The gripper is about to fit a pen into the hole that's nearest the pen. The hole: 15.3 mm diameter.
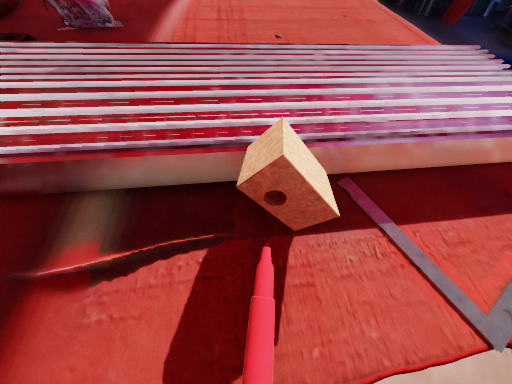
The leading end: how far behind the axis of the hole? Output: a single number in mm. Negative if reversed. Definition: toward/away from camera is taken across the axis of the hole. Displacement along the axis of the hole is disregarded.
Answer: 7.3
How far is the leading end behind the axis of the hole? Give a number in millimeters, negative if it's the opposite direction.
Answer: 7.3
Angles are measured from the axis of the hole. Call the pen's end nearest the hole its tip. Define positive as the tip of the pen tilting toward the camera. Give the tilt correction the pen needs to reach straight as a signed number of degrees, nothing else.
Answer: -5
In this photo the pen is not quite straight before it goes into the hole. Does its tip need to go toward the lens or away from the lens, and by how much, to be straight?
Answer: Away from the lens, 5°
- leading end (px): (267, 234)
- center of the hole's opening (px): (274, 198)
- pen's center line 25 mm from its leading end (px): (264, 282)
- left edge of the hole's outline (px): (263, 197)
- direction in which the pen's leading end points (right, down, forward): [0.11, -0.78, 0.62]
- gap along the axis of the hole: 22.3 mm
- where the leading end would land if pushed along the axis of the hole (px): (269, 205)
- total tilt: 5°
